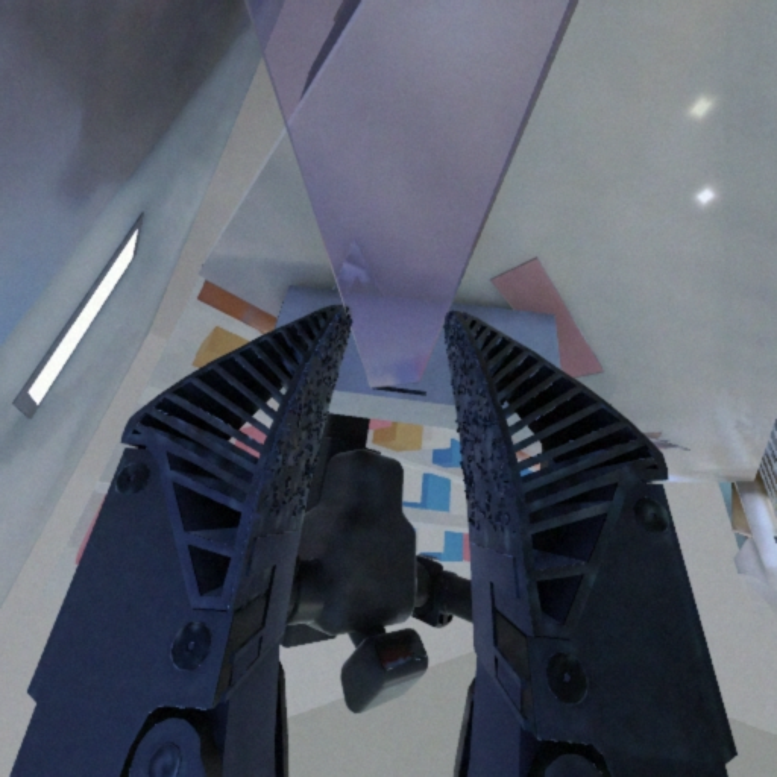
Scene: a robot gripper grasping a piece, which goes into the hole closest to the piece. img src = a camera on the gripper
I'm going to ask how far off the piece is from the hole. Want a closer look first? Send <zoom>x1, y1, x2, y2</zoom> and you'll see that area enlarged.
<zoom>280, 200, 510, 430</zoom>
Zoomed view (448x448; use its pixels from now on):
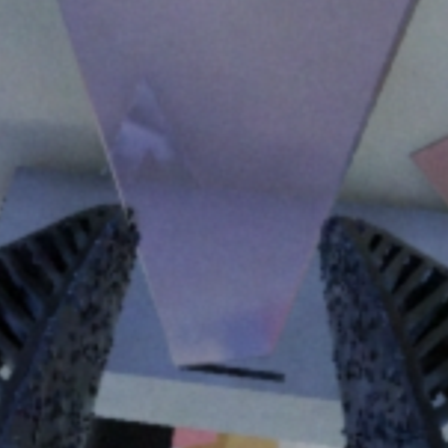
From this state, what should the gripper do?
Swing the piece's rear end 11 deg away from the camera, pivoting on its leading end. Twist it 15 deg clockwise, as seen from its rear end. Move the piece 2.8 mm right and 1.6 mm away from the camera. Then guide it straight in.
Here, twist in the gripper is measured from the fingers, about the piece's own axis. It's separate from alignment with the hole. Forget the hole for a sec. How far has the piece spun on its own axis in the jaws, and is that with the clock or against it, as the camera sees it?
11 degrees against the clock
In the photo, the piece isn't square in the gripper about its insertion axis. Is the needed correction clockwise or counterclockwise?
Clockwise
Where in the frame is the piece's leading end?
[222, 360]
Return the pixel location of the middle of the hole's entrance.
[231, 371]
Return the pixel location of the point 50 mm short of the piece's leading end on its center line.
[225, 308]
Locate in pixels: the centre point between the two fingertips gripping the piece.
[232, 185]
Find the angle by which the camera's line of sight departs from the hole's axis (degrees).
23 deg
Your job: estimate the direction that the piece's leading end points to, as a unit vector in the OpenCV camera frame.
[0.01, 0.21, 0.98]
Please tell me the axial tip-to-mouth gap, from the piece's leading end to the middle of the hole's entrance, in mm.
11.4 mm
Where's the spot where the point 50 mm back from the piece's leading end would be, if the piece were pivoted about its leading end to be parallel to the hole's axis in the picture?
[227, 266]
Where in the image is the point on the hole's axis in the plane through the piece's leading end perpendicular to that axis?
[232, 356]
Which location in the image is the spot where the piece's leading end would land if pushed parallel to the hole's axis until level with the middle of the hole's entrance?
[221, 375]
